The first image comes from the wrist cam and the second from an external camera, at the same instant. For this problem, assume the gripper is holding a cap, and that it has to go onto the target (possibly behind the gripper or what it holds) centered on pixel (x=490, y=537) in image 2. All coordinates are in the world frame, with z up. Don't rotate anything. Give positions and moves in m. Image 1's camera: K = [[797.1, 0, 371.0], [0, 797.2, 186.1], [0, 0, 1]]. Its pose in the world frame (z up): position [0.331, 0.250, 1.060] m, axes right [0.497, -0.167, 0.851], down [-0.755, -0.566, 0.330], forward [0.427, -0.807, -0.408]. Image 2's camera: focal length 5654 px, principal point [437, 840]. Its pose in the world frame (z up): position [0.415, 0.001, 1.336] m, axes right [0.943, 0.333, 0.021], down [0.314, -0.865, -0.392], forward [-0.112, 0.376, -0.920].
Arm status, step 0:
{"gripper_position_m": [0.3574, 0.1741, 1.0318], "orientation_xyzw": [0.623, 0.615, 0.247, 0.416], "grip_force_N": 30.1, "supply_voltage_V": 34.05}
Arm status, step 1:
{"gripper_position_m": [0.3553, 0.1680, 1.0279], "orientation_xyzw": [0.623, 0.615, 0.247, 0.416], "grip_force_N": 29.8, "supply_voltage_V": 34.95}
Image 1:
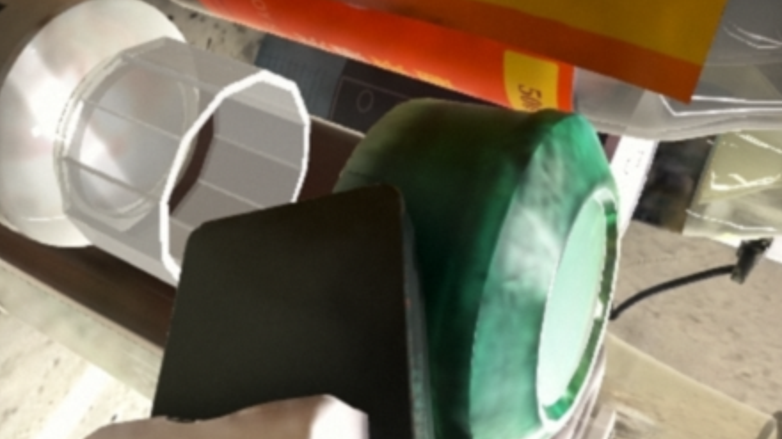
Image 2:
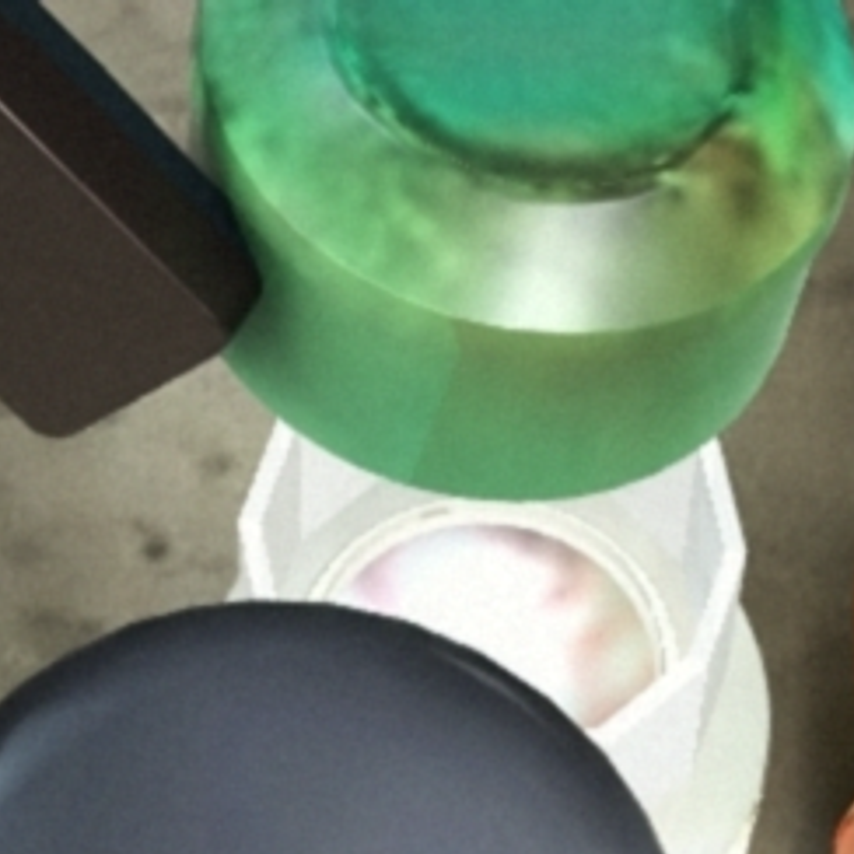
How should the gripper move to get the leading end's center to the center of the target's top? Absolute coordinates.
[0.3587, 0.1625, 0.9994]
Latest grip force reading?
29.8 N
